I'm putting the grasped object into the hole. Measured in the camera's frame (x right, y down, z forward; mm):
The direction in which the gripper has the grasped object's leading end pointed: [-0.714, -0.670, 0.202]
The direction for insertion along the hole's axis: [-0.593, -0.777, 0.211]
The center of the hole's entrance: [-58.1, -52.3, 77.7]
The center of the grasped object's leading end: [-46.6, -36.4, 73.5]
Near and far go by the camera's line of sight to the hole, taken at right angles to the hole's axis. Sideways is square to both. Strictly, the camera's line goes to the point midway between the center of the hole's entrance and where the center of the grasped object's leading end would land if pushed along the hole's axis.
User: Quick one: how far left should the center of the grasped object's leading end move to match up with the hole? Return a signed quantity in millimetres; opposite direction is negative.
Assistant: -0.5
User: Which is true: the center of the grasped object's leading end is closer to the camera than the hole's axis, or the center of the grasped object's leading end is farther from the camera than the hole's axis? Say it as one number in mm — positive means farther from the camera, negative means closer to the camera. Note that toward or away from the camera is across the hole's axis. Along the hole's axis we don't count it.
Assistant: 0.1
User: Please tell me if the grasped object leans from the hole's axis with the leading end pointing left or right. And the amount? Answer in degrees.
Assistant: 9° left
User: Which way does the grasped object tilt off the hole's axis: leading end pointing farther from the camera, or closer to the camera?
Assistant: Farther
